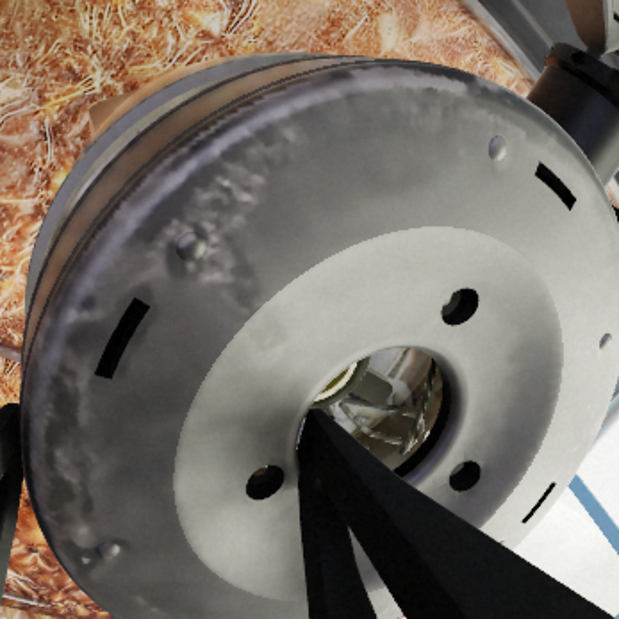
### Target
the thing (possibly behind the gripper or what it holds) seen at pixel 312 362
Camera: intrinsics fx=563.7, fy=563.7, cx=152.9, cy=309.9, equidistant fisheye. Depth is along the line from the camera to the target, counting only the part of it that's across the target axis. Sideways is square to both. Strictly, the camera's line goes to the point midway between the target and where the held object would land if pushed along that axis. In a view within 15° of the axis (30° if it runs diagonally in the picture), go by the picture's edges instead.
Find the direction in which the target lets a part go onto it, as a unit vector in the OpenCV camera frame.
[-0.05, -0.46, 0.89]

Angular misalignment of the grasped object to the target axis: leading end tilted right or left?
Left

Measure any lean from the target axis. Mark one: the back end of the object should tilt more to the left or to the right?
left

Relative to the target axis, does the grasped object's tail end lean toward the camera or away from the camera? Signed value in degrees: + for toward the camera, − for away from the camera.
2

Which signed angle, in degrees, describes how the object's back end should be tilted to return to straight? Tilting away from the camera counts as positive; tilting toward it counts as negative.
+2°

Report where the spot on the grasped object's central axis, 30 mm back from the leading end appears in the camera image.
(397, 450)

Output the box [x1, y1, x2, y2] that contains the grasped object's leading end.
[22, 55, 564, 592]

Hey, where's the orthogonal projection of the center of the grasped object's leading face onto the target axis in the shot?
(322, 382)

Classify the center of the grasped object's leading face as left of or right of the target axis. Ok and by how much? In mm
Right, 4.1 mm

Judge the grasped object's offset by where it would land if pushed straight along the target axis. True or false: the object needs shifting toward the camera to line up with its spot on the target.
True

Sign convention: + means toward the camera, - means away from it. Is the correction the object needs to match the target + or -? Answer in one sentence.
The correction is +.

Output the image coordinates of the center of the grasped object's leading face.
(341, 382)

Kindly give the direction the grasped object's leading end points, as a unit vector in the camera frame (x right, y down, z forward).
[-0.12, -0.37, 0.92]

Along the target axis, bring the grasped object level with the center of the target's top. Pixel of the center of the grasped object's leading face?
(329, 362)

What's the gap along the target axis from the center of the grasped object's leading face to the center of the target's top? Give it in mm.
9.2 mm

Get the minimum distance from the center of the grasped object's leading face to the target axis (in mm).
5.0 mm
